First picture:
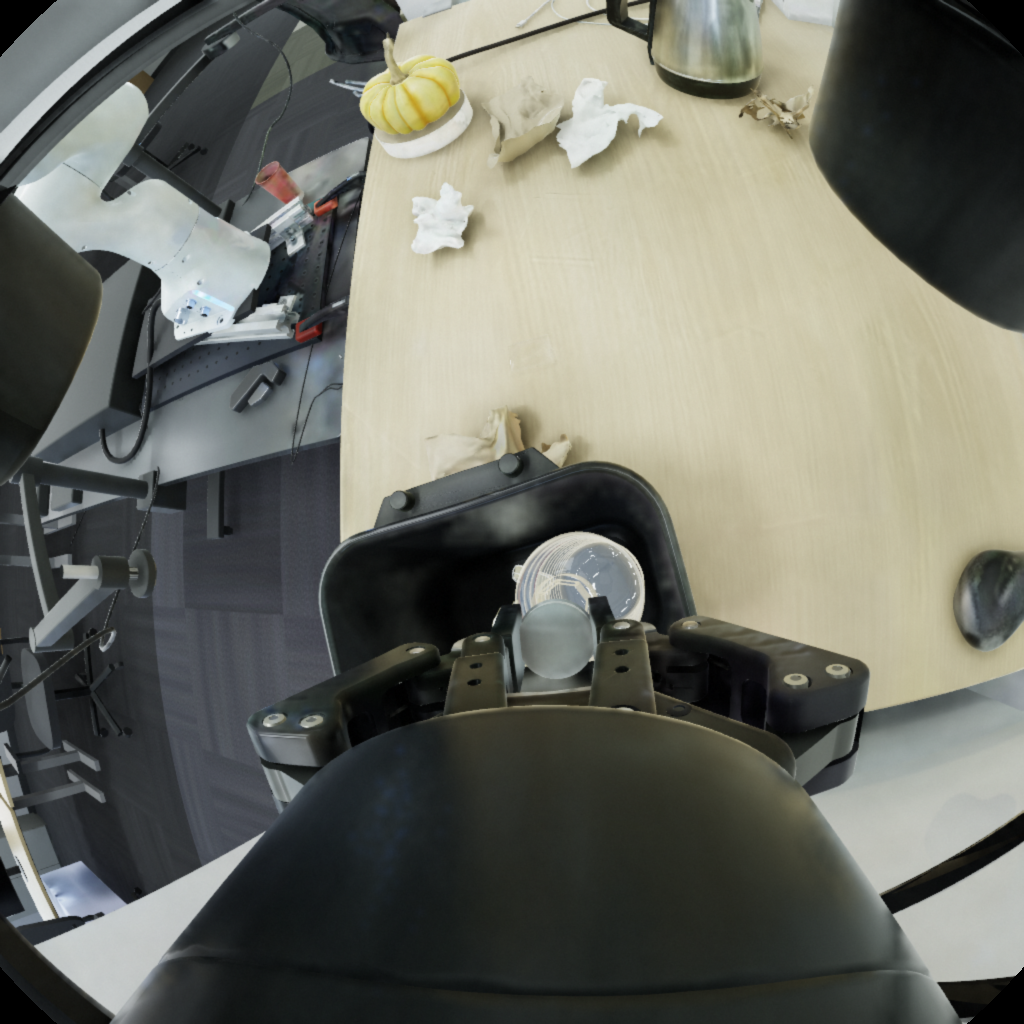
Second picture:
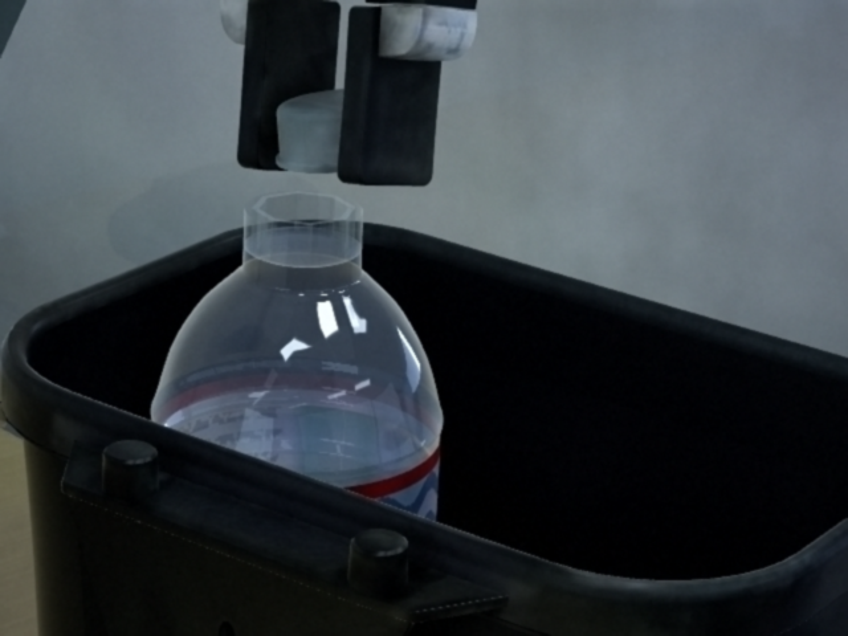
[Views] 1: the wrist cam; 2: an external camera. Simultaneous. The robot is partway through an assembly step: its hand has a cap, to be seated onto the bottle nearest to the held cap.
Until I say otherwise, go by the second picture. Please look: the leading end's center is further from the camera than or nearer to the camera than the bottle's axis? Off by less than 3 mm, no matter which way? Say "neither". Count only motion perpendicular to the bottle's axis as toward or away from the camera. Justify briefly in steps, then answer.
Leading end at (344, 157), bottle at (303, 207)
Gap along the axis ≈ 9.7 mm
Pushed straight on, it lands at (342, 199)
Its miss has a component of 9.3 px further from the camera
Scale that way ≈ 1.52 px/mm
Offset = 9.3 / 1.52 = 6.1 mm
So: Further

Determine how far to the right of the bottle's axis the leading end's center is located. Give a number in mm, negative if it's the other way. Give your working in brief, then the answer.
Leading end at (344, 157), bottle at (303, 207)
Gap along the axis ≈ 9.7 mm
Pushed straight on, it lands at (342, 199)
Its miss has a component of 38.7 px to the right
Scale that way ≈ 4.69 px/mm
Offset = 38.7 / 4.69 = 8.3 mm
So: 8.3

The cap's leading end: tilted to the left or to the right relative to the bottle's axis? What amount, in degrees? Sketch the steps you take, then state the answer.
Leading end at (344, 157)
10 mm back along its center line: (339, 111)
If it were straight, that would be at (346, 112)
The difference has a component of 6.3 px to the left
At about 4.71 px/mm, that's 6.3 / 4.71 = 1.3 mm
Its tail end leans asin(1.3 / 10) = 7° that way, so its leading end points to the right
So: 7° right

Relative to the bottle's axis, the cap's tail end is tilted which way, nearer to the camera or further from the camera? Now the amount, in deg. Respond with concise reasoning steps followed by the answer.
If it were straight, the cap would be seen about 72° from end-on
It's seen about 77° from end-on
Its tail end leans 77 - 72 = 5° further from the camera, so its leading end points nearer to the camera
So: 5° further
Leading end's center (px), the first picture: (556, 637)
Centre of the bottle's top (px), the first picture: (562, 607)
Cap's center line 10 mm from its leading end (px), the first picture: (556, 641)
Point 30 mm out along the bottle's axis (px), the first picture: (546, 616)
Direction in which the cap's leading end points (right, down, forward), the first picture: [0.12, 0.15, 0.98]
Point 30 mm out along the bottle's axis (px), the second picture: (308, 71)
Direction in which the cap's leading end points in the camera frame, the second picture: [0.09, 0.96, 0.28]
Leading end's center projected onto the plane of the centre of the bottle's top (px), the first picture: (561, 633)

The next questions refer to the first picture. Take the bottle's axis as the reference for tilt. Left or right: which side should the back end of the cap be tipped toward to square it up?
Left

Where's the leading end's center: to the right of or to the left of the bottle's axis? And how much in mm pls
0.2 mm left

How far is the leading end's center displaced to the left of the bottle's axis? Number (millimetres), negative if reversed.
0.2
